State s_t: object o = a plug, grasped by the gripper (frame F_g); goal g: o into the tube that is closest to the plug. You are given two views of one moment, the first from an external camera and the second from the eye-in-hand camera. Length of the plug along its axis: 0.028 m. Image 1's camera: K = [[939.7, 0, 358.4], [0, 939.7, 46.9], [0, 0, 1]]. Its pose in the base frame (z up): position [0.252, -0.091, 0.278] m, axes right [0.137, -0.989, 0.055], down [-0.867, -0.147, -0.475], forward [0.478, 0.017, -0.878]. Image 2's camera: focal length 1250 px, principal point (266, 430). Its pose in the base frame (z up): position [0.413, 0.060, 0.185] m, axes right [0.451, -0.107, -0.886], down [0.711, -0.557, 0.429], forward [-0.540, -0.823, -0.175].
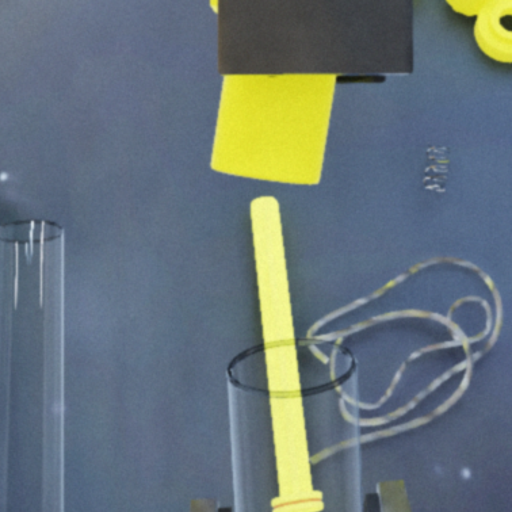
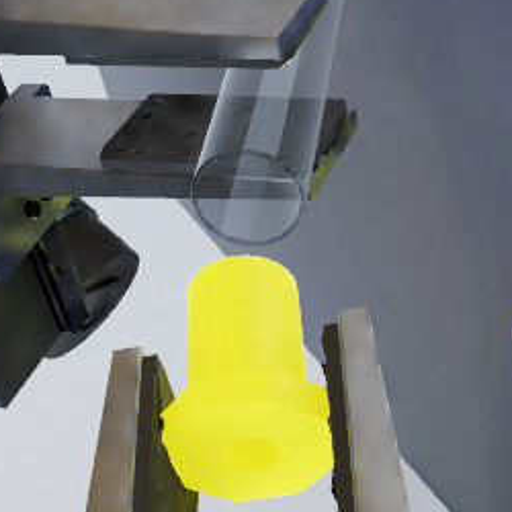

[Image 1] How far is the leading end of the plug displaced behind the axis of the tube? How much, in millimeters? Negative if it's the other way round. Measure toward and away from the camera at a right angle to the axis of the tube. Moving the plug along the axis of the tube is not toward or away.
3.8
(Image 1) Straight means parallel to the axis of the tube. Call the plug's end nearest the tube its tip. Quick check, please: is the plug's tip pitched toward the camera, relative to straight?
Yes
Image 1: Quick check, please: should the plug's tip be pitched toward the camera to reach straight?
No
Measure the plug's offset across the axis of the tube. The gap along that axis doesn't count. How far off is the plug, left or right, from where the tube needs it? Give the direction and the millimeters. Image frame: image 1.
2.5 mm left
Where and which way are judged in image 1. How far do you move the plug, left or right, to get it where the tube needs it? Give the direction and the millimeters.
2.5 mm right
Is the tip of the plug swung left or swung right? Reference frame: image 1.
It's swung left.
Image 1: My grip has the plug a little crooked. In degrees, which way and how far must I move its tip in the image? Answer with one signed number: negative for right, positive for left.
-11.8°
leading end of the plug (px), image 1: (264, 176)
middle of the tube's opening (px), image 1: (291, 363)
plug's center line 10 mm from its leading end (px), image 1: (275, 108)
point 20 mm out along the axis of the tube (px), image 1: (285, 228)
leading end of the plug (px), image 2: (242, 291)
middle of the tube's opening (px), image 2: (247, 200)
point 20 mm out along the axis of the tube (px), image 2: (228, 277)
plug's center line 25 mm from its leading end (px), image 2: (250, 433)
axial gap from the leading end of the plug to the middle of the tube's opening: 26.9 mm
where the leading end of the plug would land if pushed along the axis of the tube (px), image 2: (267, 184)
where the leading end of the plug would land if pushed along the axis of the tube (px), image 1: (274, 354)
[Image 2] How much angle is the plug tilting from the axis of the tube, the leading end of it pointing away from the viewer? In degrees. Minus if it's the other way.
-7.5
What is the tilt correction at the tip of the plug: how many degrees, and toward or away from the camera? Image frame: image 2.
7.5° away from the camera
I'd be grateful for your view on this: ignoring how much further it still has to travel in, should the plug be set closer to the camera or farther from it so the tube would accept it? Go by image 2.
farther
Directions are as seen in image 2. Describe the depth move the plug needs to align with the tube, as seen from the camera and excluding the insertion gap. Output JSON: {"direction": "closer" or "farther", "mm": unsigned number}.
{"direction": "farther", "mm": 3.8}
